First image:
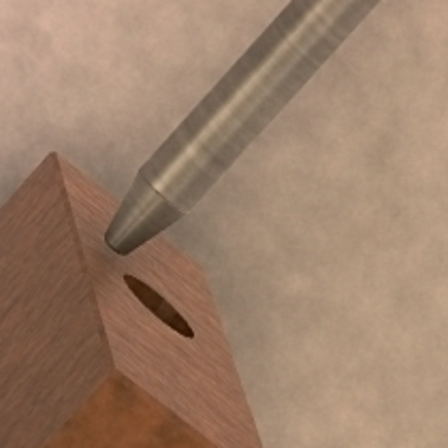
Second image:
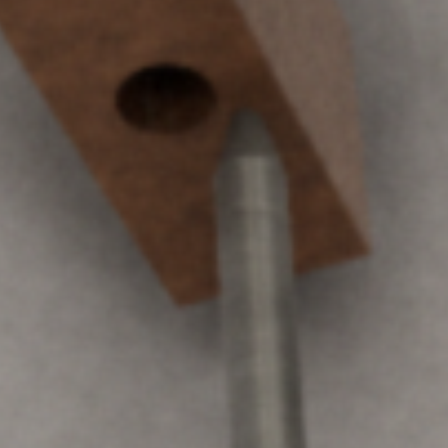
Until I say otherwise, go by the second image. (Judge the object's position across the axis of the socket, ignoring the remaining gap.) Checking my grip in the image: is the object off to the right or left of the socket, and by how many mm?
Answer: Right, 7 mm
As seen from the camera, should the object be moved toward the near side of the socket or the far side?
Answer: near
